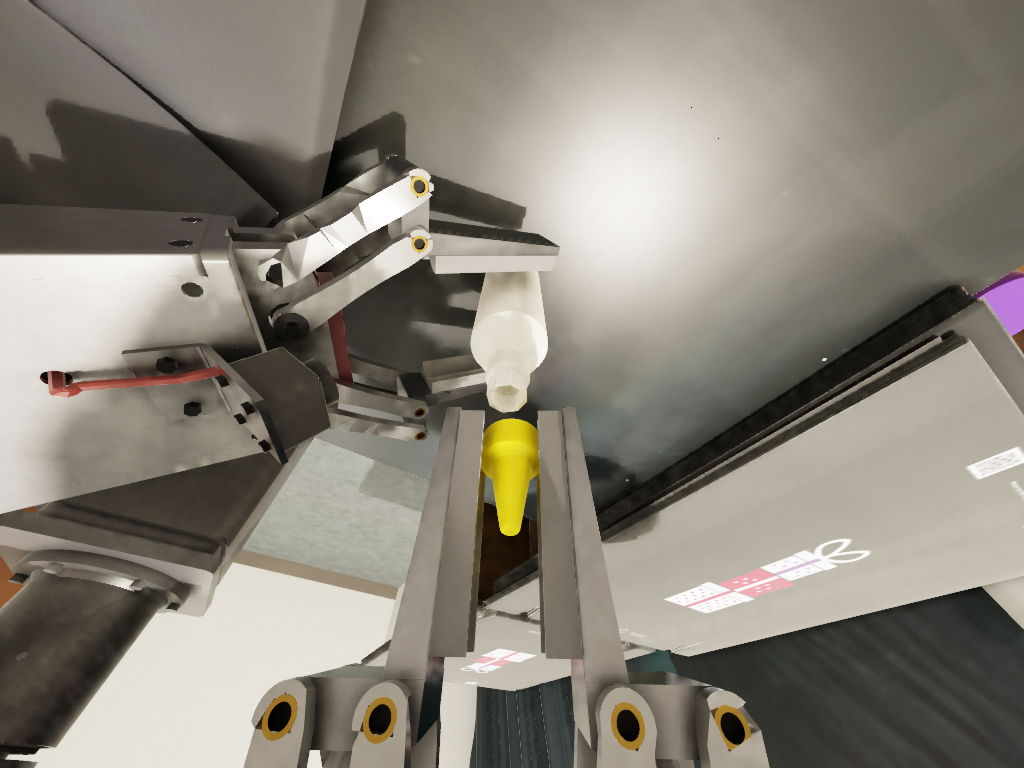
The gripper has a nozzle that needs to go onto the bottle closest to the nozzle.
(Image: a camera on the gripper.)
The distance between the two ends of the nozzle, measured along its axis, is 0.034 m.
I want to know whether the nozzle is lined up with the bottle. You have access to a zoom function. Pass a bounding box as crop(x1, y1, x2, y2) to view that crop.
crop(420, 310, 650, 540)
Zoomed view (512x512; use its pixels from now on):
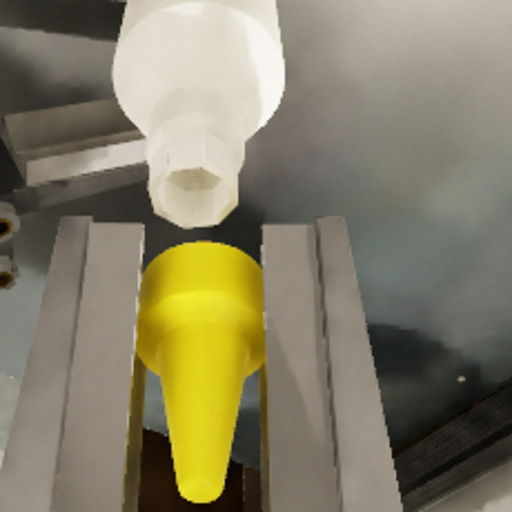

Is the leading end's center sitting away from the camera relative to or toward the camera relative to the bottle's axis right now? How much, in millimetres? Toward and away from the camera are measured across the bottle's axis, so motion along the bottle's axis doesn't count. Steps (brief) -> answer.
Leading end at [203, 288], bottle at [193, 195]
Gap along the axis ≈ 16.1 mm
Pushed straight on, it lands at [205, 217]
Its miss has a component of 21.7 px away from the camera
Scale that way ≈ 4.36 px/mm
Offset = 21.7 / 4.36 = 5.0 mm
=> away, 5.0 mm

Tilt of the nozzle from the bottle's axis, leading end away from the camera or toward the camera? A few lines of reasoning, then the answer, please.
If it were straight, the nozzle would be seen about 48° from end-on
It's seen about 44° from end-on
Its rear end leans 48 - 44 = 4° toward the camera, so its leading end points away from the camera
=> away
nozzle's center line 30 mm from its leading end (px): [201, 462]
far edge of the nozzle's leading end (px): [202, 333]
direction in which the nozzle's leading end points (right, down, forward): [0.01, -0.56, 0.83]
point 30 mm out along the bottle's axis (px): [187, 340]
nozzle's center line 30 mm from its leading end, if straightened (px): [200, 472]
